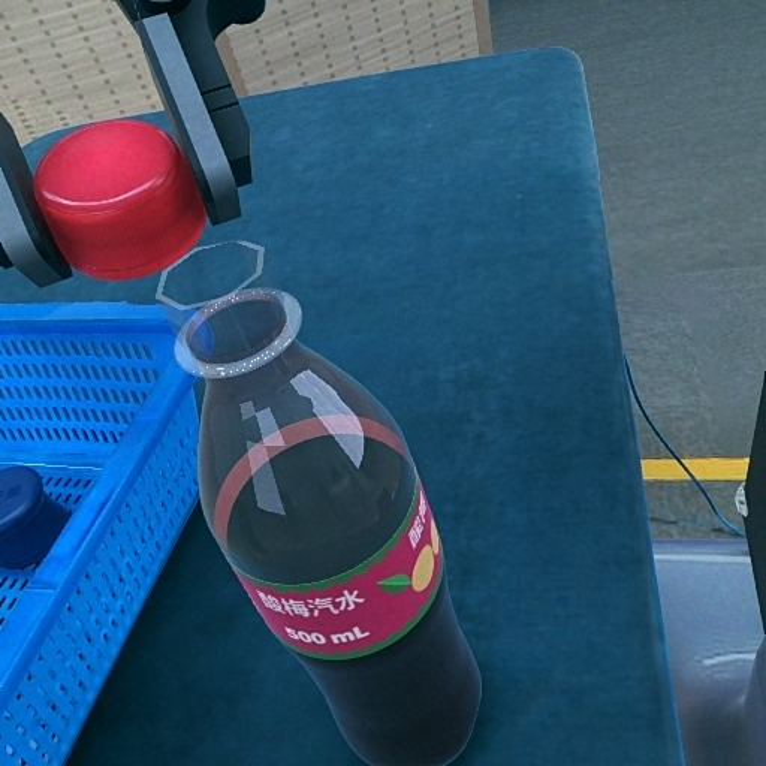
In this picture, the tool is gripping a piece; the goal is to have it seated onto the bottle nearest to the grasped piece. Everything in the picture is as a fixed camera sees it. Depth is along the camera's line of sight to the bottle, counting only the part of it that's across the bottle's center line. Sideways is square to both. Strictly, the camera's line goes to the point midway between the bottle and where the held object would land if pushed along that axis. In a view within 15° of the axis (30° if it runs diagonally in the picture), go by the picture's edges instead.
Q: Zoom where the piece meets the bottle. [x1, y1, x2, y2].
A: [20, 90, 340, 410]
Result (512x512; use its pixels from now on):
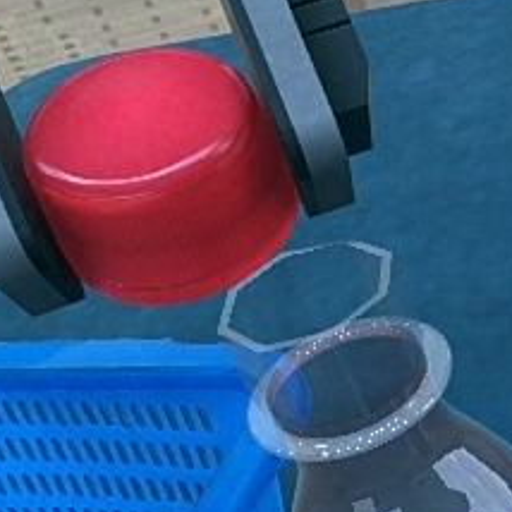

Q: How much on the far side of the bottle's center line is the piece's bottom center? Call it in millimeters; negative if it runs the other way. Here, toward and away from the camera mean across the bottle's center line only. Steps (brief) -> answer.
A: Bottom at [184, 218], bottle at [306, 292]
Gap along the axis ≈ 12.7 mm
Pushed straight on, it lands at [223, 293]
Its miss has a component of 32.0 px away from the camera
Scale that way ≈ 3.53 px/mm
Offset = 32.0 / 3.53 = 9.1 mm
=> 9.1

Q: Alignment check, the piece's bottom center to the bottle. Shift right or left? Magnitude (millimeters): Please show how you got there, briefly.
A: Bottom at [184, 218], bottle at [306, 292]
Gap along the axis ≈ 12.7 mm
Pushed straight on, it lands at [223, 293]
Its miss has a component of 74.7 px left
Scale that way ≈ 7.19 px/mm
Offset = 74.7 / 7.19 = 10.4 mm
=> Right, 10.4 mm

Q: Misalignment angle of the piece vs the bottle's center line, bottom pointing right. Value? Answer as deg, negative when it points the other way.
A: -2

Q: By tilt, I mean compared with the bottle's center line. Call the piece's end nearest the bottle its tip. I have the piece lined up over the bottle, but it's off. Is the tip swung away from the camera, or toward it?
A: Away from the camera.

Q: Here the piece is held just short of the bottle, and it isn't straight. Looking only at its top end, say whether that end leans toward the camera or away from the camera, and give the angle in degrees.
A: Toward the camera, 15°

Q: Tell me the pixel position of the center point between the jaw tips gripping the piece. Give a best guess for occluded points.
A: [169, 193]

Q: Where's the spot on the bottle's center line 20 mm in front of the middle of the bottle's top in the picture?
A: [247, 165]

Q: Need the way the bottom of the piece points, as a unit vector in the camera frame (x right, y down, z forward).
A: [0.07, 0.55, 0.83]

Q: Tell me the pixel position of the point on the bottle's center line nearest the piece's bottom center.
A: [269, 214]

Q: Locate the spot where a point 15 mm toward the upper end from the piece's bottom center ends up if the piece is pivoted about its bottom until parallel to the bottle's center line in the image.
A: [131, 118]
